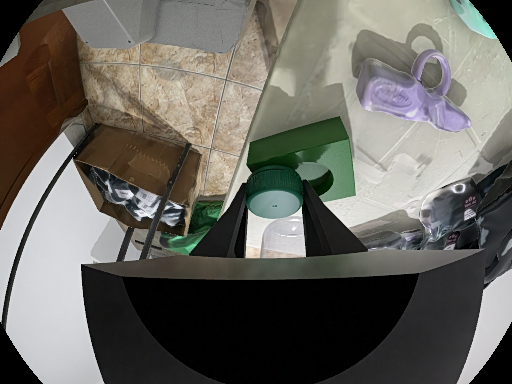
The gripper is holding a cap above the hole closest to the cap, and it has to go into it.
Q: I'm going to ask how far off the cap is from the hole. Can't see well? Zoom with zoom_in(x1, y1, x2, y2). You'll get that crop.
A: zoom_in(160, 50, 350, 240)
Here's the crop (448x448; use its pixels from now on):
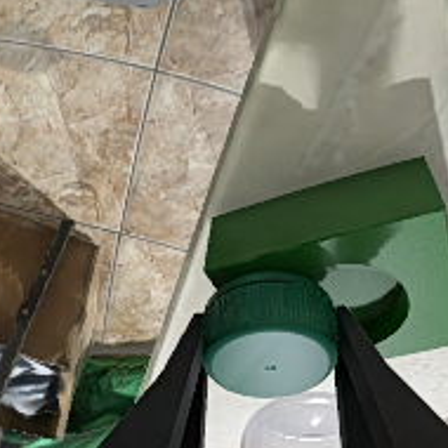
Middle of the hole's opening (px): (342, 313)
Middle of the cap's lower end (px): (269, 318)
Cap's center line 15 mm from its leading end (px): (271, 356)
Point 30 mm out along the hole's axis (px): (348, 392)
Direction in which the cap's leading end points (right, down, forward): [0.02, -0.79, 0.61]
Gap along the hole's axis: 2.6 mm
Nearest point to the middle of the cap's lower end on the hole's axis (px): (342, 319)
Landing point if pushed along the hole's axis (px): (269, 312)
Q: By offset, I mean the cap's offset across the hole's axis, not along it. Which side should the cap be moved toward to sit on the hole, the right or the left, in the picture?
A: right
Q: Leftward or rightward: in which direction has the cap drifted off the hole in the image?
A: Leftward
